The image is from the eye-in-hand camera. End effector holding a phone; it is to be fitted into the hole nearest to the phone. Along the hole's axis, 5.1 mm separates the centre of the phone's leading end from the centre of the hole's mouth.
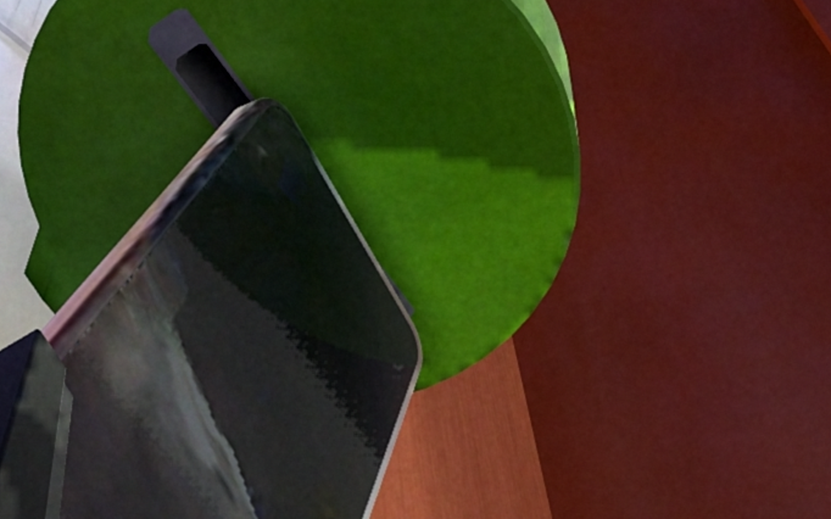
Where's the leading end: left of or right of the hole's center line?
Right
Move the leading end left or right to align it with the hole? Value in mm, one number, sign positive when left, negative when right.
16
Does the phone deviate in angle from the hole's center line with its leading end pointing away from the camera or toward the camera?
Toward
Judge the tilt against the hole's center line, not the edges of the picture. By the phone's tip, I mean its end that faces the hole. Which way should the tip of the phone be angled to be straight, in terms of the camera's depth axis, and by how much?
Away from the camera, 3.4°
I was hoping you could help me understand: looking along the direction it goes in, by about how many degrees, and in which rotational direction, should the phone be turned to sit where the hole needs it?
5.7° counterclockwise
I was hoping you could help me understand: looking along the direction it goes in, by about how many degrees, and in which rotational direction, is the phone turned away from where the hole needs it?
5.7° clockwise
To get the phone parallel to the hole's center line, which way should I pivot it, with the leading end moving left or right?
Left
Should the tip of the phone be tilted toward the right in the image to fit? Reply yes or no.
no
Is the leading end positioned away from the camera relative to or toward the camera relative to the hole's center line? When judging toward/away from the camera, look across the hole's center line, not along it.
Away
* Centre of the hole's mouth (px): [283, 178]
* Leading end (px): [339, 226]
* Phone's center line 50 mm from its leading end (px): [269, 353]
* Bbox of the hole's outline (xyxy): [170, 40, 391, 305]
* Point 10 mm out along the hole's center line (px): [275, 198]
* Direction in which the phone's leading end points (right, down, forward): [0.34, -0.42, 0.84]
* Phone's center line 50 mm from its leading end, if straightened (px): [302, 353]
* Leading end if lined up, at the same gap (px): [279, 188]
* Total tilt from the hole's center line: 7.8 deg
